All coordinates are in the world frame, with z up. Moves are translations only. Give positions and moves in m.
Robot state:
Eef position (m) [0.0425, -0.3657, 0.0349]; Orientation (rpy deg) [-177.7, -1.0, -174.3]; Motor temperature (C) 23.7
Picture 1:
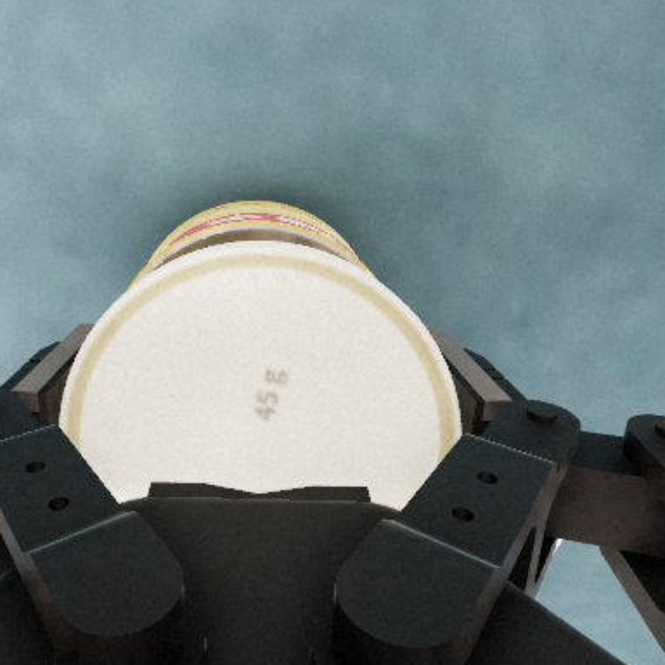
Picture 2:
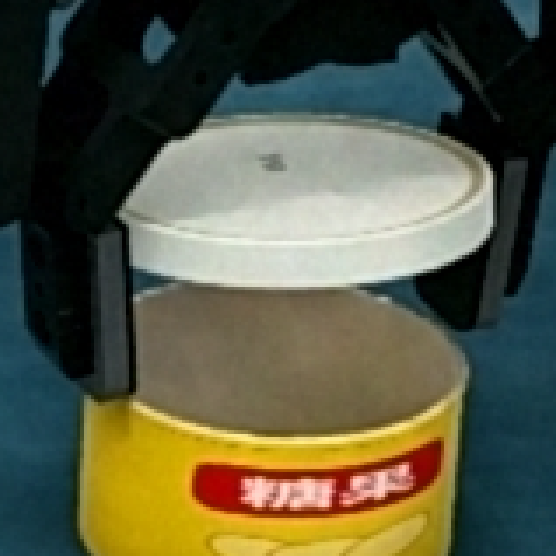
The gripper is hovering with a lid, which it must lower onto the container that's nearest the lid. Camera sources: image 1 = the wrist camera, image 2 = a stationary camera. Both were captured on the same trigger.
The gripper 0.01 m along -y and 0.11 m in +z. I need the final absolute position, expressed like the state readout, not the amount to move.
[0.0425, -0.3757, 0.1449]

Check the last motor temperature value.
23.7 C
